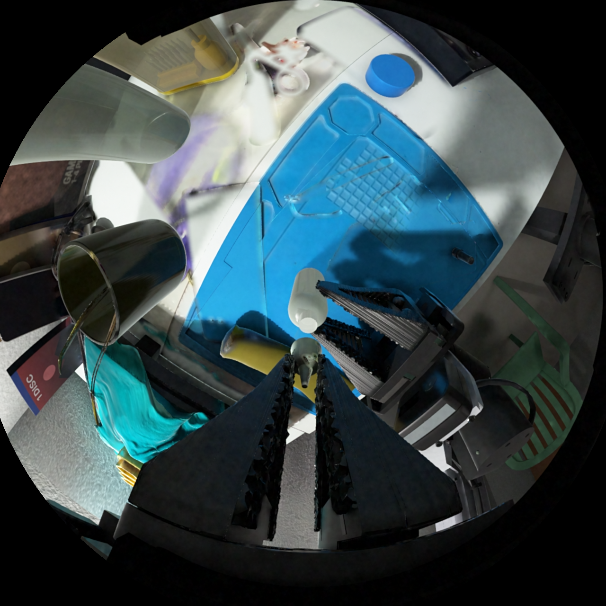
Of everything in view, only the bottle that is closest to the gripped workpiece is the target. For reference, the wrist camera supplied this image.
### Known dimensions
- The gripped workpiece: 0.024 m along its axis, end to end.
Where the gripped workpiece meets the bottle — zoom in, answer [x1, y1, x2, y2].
[230, 270, 350, 390]
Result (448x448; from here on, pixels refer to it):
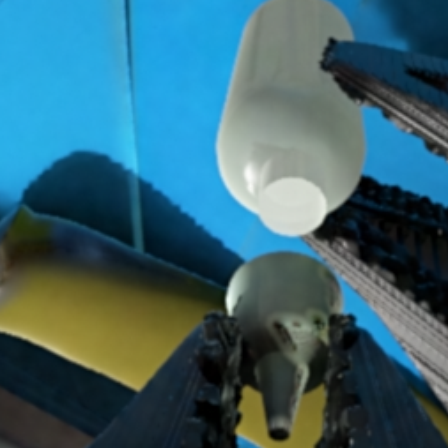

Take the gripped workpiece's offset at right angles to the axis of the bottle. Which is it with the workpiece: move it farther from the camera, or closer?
Move it farther from the camera, 2.9 mm.

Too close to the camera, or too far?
Too close.

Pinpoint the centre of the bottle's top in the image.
(292, 207)

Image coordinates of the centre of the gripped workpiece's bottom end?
(285, 296)

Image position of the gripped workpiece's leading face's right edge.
(344, 299)

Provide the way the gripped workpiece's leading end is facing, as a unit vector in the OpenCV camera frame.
[0.05, -0.45, 0.89]

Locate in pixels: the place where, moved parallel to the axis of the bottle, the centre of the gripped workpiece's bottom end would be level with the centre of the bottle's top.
(291, 191)
